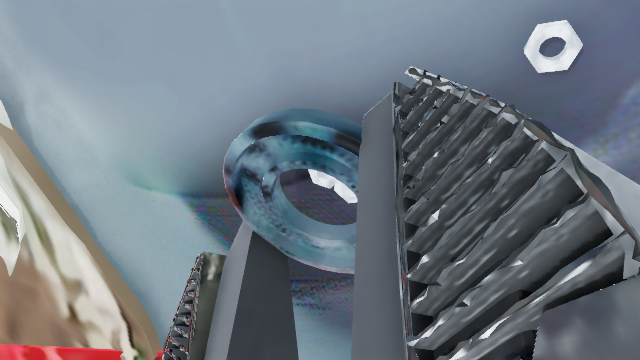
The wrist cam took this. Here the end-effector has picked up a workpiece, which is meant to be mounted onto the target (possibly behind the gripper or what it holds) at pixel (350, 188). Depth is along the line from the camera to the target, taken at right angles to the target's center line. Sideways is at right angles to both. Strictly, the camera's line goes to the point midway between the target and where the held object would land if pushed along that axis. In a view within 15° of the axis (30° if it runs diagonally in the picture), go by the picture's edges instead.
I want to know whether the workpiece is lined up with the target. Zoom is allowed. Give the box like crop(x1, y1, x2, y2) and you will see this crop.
crop(130, 30, 460, 360)
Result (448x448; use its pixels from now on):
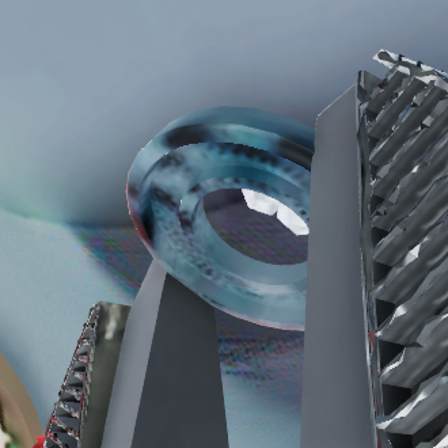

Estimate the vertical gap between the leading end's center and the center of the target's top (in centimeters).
0.72

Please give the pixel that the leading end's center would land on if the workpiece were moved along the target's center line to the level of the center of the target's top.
(276, 200)

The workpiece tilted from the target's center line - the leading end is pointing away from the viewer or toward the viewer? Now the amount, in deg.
10.6 degrees toward

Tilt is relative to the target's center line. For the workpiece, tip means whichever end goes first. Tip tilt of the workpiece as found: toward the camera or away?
As found, the tip is tilted 10.6° toward the camera.

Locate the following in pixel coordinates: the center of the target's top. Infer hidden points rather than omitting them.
(299, 215)

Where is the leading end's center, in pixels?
(262, 220)

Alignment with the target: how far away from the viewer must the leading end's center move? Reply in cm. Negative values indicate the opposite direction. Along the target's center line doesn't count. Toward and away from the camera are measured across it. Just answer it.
0.00

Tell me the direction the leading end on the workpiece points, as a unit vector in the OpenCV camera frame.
[0.34, -0.66, 0.67]

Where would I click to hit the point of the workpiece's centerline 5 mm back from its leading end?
(252, 239)

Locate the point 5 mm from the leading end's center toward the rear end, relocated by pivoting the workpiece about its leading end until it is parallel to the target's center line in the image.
(252, 235)
